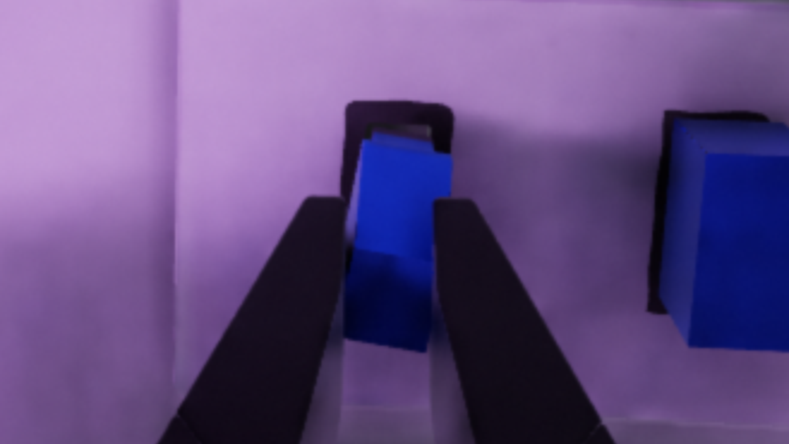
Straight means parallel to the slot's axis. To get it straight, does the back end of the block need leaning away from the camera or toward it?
Toward the camera

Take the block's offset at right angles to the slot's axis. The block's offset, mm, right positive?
-0.8 mm

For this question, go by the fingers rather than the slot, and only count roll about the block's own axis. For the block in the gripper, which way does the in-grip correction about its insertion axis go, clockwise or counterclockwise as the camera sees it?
counterclockwise

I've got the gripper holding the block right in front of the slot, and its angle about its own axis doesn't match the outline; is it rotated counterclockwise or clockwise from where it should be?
It's rotated 8° clockwise from where it should be.

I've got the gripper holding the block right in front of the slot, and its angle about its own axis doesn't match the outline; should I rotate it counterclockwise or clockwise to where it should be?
Rotate it 8° counterclockwise.
